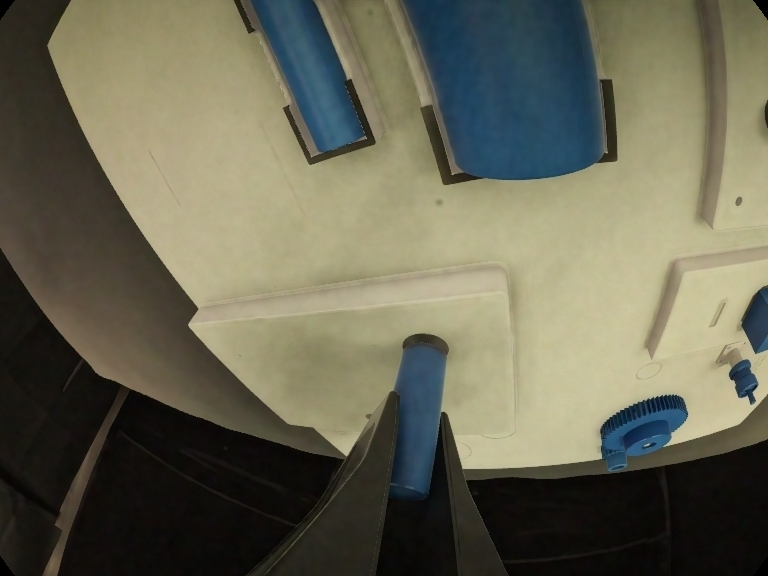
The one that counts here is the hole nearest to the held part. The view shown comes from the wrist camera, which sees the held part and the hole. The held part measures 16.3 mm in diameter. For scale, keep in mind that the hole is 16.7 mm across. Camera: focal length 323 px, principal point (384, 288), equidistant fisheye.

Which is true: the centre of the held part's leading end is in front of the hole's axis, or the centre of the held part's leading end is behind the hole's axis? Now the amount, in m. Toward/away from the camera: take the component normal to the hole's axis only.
in front, 0.0004 m
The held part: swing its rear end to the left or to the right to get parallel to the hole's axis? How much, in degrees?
right, 1 deg
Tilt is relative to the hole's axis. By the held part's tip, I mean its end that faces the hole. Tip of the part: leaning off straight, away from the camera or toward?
Away
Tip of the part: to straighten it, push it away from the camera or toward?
Toward
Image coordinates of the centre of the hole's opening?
(425, 348)
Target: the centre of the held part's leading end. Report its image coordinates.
(424, 357)
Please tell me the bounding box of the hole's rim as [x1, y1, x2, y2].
[402, 333, 448, 362]
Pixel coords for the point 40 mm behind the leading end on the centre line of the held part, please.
(404, 463)
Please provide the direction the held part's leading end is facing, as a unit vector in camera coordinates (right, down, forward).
[0.21, -0.62, 0.75]
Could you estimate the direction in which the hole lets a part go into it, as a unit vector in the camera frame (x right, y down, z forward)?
[0.20, -0.67, 0.72]
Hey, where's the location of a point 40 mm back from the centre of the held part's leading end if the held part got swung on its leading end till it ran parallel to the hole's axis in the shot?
(406, 466)
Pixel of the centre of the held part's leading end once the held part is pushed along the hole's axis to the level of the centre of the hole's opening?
(425, 348)
